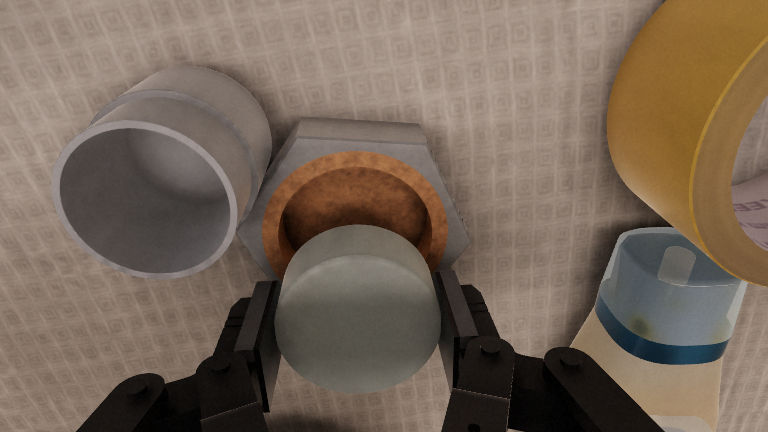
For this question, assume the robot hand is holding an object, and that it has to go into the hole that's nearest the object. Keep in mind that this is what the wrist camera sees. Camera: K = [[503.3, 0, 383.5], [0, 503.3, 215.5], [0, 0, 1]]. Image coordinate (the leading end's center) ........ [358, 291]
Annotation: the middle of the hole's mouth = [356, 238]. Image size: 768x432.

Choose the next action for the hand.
Swing the object's back end 3.8° away from the camera, pivoting on its leading end. Shift the object 16.5 mm toward the camera. Then push it straight in.
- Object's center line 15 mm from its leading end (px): [358, 317]
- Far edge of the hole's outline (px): [357, 299]
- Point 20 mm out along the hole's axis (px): [356, 270]
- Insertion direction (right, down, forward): [-0.06, -0.47, 0.88]
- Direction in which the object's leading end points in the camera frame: [-0.06, -0.41, 0.91]
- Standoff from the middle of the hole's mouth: 8.3 mm
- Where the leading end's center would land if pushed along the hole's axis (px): [357, 277]
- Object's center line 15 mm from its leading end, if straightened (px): [358, 319]
